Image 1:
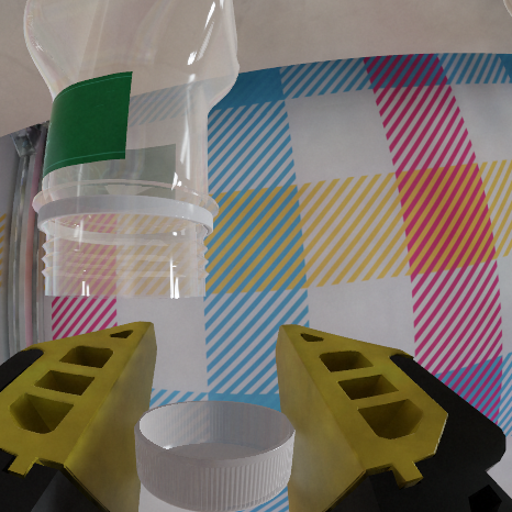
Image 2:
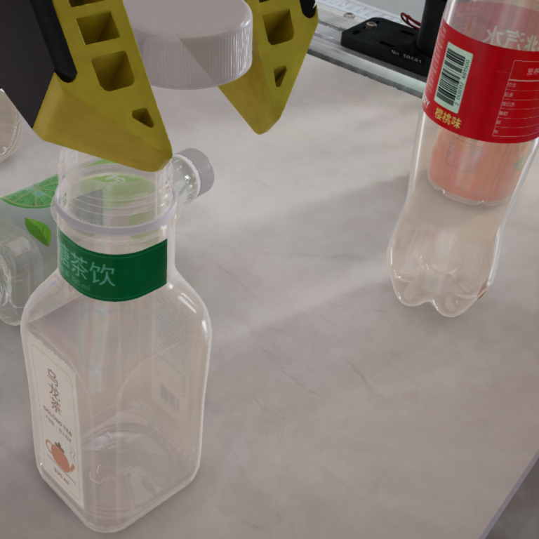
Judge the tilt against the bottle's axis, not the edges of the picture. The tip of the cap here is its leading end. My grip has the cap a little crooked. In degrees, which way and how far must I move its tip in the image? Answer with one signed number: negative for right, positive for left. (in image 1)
4°
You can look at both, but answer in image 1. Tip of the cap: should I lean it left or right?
Left.
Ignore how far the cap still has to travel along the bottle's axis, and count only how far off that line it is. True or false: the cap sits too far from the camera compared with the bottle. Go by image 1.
True
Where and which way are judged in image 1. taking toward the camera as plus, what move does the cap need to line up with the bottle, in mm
+8.0 mm
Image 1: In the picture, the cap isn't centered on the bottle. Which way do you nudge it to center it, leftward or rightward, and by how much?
Leftward, 19.2 mm
